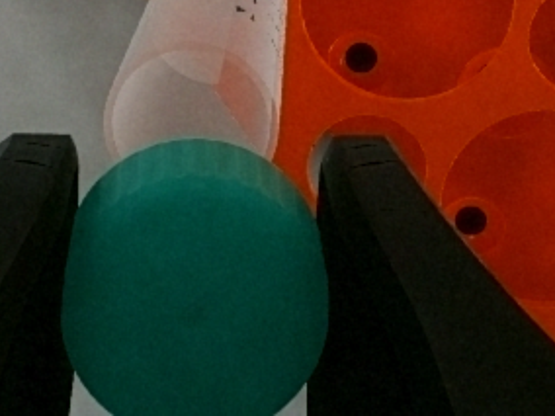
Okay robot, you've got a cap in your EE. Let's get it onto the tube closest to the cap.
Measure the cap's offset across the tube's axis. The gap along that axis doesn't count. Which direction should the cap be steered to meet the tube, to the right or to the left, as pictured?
It should be steered to the left.

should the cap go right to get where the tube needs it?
no

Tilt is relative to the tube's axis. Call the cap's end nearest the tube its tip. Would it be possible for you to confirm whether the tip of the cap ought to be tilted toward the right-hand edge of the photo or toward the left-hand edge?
It ought to be tilted toward the right-hand edge.

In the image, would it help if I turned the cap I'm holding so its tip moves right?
Yes

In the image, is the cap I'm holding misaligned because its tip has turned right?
No

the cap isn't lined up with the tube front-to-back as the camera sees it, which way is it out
back, away from the camera

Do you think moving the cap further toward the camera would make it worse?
No

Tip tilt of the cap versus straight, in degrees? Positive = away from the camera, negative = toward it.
+9°
